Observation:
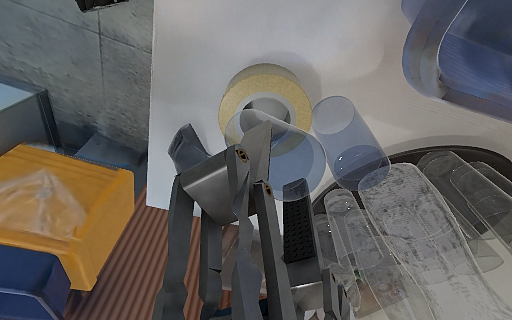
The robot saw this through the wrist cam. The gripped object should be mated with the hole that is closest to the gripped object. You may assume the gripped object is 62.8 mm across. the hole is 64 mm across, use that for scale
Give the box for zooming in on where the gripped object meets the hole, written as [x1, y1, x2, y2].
[120, 40, 370, 290]
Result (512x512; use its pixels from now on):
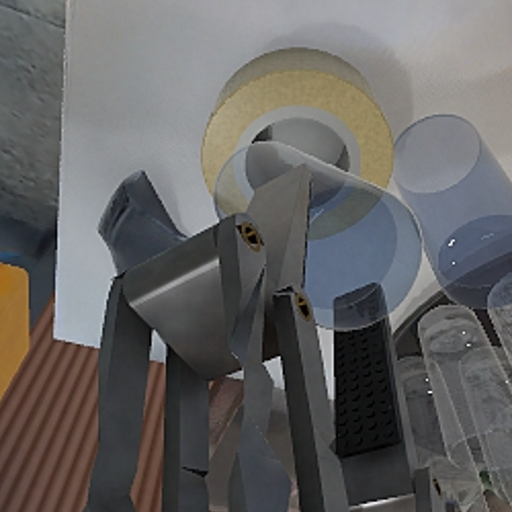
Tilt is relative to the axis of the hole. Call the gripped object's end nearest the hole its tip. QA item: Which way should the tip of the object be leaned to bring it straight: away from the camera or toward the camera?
The tip should be leaned 21° toward the camera.
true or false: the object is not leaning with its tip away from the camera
false
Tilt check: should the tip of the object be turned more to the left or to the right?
right
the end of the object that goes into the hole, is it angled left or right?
left
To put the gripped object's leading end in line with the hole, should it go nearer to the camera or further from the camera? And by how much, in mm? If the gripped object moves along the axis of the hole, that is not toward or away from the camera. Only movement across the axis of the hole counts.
8.9 mm nearer
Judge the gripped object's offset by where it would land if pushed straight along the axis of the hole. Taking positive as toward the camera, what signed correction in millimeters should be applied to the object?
+8.9 mm
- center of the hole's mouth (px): (296, 167)
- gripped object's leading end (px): (265, 194)
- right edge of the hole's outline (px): (349, 169)
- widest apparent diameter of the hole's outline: 105 px
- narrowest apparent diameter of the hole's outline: 93 px
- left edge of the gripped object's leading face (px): (213, 196)
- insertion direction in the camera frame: [0.02, -0.63, 0.77]
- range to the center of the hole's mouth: 27.1 cm
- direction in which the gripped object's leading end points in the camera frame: [-0.29, -0.31, 0.91]
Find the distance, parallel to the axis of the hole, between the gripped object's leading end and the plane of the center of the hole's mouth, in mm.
Can't tell exactly at this size: probably 8 to 36 mm. A closer look would settle it.
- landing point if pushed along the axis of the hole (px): (266, 179)
